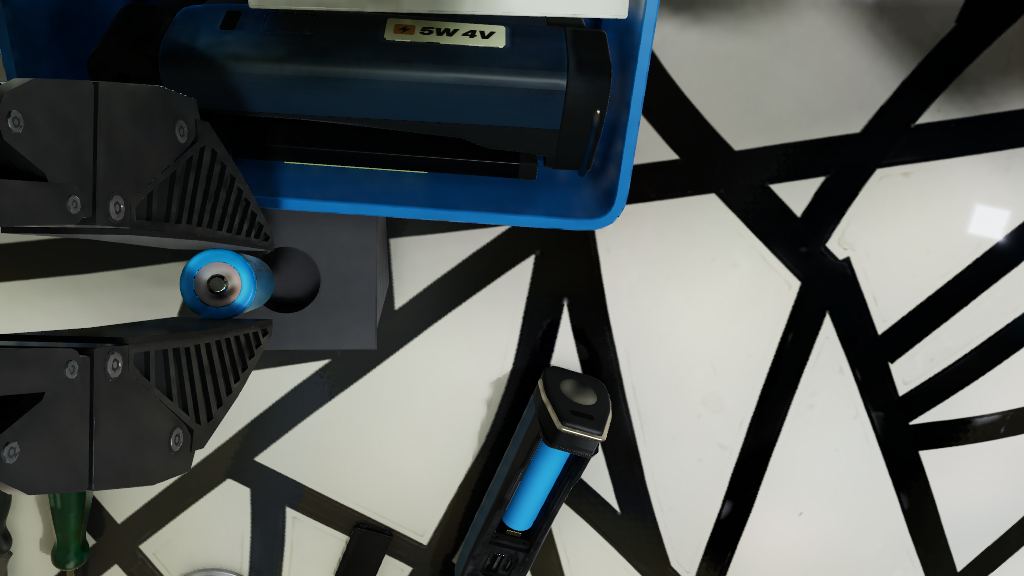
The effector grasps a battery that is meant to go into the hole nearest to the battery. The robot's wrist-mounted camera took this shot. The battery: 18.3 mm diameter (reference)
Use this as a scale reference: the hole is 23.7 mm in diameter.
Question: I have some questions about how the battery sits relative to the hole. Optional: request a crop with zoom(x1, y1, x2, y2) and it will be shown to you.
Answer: zoom(80, 130, 360, 410)
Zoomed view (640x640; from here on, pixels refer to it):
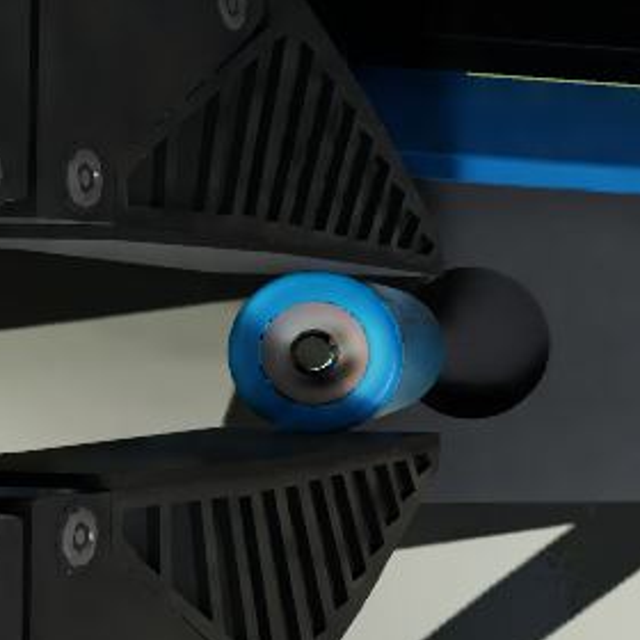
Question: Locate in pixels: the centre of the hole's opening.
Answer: [471, 343]
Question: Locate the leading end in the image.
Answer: [379, 349]
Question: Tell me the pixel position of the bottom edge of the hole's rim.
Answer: [472, 419]
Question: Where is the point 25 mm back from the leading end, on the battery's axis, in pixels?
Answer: [359, 350]
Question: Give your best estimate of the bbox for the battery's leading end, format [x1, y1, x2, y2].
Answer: [313, 287, 444, 412]
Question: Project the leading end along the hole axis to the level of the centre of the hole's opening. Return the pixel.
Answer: [390, 343]
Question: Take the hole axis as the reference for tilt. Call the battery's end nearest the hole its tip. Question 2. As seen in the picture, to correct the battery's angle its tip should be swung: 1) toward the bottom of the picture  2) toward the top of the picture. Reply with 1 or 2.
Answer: 2
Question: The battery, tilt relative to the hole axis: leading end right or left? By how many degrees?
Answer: 1° left
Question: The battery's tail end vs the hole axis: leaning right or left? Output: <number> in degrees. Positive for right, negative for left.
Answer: 1
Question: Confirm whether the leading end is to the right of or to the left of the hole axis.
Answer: Left
